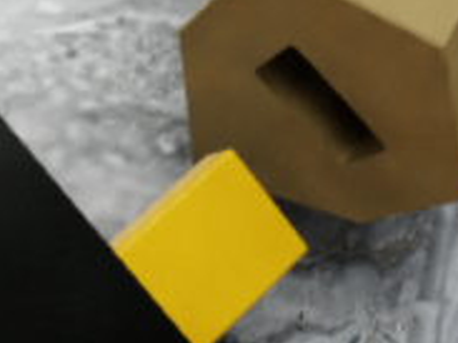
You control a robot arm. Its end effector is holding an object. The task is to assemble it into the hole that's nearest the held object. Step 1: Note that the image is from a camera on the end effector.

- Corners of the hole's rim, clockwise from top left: [252, 71], [292, 44], [388, 149], [342, 166]
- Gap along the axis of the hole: 17.1 mm
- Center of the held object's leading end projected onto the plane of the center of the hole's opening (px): [297, 146]
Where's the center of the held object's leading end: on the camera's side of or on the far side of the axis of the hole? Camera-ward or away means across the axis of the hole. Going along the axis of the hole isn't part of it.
Far side
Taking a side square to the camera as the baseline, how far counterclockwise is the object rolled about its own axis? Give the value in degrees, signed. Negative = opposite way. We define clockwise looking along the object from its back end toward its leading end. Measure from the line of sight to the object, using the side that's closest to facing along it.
-14.8
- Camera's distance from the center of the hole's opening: 13.9 cm
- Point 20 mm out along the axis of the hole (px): [270, 176]
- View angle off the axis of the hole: 52.9 degrees
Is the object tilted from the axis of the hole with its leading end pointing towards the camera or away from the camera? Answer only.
Towards
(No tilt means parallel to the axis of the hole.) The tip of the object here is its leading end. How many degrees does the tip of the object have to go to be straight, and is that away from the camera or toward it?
7.0°, away from the camera
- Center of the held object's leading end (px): [258, 200]
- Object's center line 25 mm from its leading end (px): [175, 278]
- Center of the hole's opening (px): [319, 108]
